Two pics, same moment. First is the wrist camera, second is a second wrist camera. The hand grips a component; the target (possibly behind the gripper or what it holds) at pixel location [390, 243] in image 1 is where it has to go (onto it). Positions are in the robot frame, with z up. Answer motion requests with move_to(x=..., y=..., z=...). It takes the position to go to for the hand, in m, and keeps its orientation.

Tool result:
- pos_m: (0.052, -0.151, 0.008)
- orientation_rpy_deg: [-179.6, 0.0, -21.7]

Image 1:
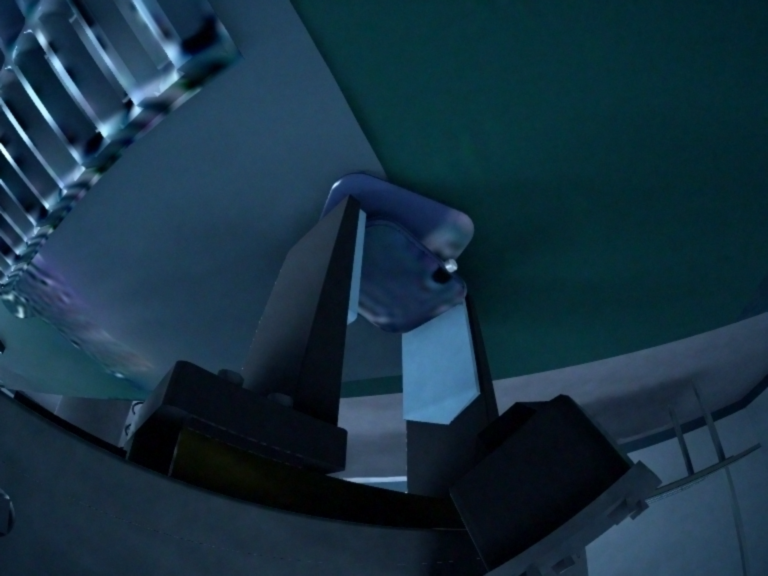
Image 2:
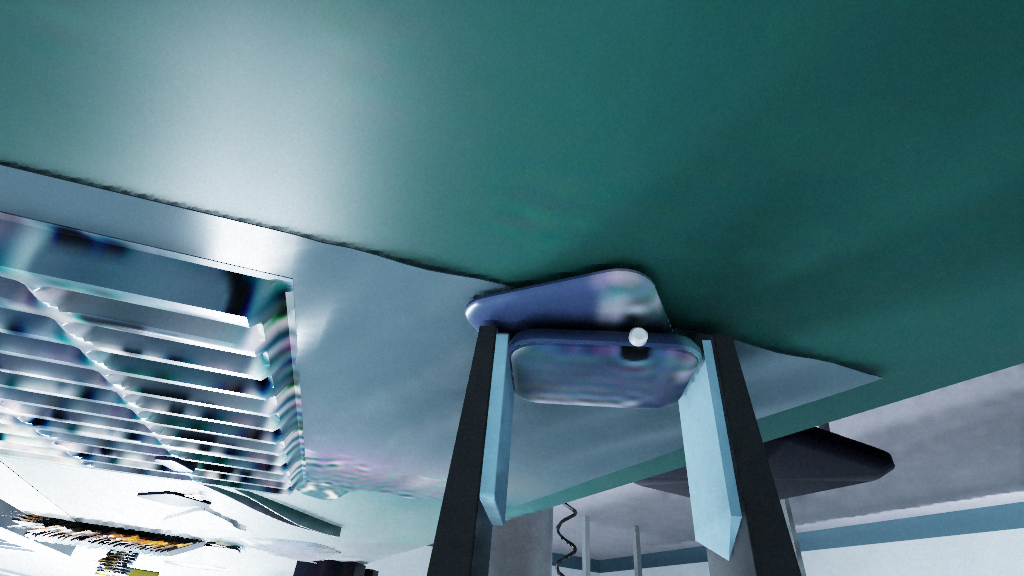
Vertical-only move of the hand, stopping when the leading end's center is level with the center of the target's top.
move_to(x=0.052, y=-0.151, z=0.004)
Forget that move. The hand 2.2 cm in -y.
move_to(x=0.052, y=-0.173, z=0.008)
